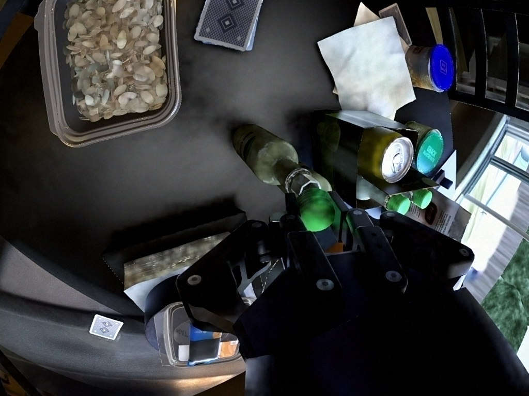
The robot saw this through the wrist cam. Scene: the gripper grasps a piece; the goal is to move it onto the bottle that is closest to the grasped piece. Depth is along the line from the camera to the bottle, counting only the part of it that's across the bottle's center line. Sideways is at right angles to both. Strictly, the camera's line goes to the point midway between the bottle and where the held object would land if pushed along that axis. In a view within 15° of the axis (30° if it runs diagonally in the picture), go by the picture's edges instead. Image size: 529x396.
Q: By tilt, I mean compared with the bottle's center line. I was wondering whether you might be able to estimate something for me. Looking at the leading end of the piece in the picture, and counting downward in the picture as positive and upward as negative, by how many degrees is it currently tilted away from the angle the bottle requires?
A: -21°

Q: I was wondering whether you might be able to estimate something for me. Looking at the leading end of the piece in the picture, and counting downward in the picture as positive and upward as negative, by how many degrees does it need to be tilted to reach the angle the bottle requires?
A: +21°

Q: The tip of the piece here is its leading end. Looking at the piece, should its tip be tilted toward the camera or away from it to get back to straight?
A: toward

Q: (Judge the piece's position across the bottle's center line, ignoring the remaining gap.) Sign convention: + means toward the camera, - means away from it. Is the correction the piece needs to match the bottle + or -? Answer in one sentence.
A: The correction is -.
